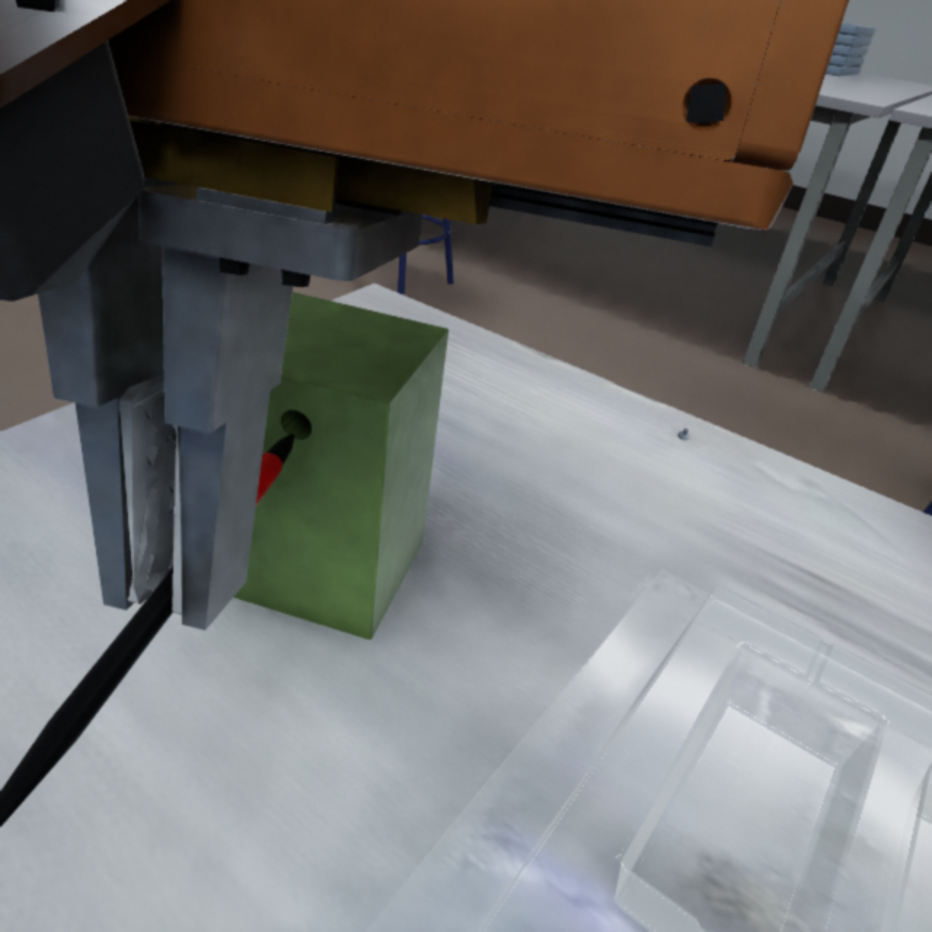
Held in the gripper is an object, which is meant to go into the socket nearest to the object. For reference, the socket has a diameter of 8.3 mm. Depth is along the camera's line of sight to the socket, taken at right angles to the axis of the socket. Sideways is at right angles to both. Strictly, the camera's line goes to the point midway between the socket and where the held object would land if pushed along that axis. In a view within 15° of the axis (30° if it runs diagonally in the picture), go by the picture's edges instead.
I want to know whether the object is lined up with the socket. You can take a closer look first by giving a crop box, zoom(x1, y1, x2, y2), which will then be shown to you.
zoom(210, 370, 360, 520)
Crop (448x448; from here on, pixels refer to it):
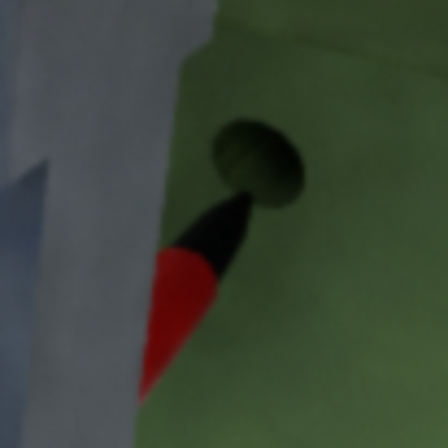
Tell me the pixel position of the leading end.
[247, 196]
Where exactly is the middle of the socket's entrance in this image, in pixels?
[258, 164]
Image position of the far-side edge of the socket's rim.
[231, 192]
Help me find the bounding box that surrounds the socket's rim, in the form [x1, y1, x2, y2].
[212, 119, 304, 208]
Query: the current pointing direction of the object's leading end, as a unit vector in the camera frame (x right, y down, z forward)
[0.20, -0.54, 0.82]
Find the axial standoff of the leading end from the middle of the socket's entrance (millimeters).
1.6 mm
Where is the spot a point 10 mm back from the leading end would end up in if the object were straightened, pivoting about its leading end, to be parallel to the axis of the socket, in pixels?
[187, 259]
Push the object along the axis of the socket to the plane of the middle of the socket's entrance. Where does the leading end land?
[256, 187]
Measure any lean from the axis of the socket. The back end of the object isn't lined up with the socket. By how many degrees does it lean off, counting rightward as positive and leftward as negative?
+3.6°
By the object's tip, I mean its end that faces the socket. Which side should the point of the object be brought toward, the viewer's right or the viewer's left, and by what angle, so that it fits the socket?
The viewer's right, 3.6°
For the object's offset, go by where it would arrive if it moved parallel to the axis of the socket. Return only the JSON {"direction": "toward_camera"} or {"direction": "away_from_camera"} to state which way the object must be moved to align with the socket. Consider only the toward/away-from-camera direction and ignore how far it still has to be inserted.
{"direction": "toward_camera"}
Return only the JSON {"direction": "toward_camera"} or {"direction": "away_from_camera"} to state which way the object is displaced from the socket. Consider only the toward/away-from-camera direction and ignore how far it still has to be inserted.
{"direction": "away_from_camera"}
